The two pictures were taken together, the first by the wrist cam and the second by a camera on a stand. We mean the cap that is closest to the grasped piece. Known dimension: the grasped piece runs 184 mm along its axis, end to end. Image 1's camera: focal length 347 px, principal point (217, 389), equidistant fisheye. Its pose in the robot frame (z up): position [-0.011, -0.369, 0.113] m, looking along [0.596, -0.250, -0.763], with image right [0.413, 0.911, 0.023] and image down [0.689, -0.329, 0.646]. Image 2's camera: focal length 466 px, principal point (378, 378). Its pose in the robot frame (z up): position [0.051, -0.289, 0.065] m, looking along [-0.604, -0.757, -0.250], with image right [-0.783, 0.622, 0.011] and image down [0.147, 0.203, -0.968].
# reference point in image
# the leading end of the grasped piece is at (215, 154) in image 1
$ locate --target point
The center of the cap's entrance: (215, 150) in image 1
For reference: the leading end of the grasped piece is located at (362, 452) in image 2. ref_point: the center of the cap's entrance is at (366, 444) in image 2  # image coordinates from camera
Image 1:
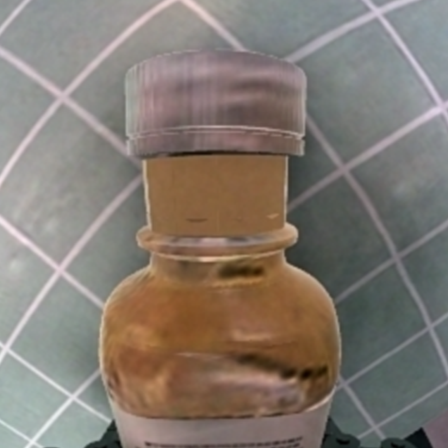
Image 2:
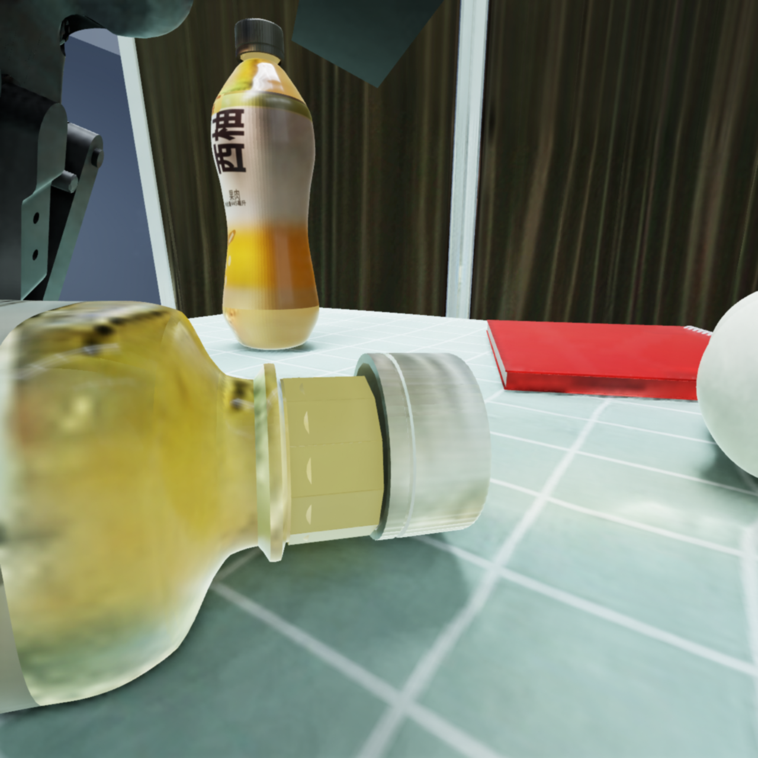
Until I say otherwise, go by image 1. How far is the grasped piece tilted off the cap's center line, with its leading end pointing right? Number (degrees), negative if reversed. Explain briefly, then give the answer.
Leading end at (215, 154)
50 mm back along its center line: (218, 329)
If it were straight, that would be at (215, 328)
The difference has a component of 3.9 px right
At about 3.36 px/mm, that's 3.9 / 3.36 = 1.2 mm
Its tail end leans asin(1.2 / 50) = 1° that way, so its leading end points left
So: -1
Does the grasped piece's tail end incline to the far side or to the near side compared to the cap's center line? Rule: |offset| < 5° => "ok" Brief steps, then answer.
If it were straight, the grasped piece would be seen about 90° from end-on
It's seen about 90° from end-on
Its tail end leans 90 - 90 = 0°
So: ok
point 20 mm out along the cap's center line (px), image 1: (215, 227)
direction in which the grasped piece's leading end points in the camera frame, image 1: [-0.02, -0.78, -0.62]
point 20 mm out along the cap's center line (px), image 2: (276, 450)
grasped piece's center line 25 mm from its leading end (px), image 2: (248, 460)
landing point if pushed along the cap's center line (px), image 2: (366, 452)
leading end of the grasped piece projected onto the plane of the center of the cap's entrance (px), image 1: (215, 150)
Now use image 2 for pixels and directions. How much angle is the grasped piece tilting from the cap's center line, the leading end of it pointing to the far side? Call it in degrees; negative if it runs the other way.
1
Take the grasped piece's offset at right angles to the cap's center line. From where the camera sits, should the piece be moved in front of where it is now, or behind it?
in front
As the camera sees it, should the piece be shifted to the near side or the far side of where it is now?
the near side
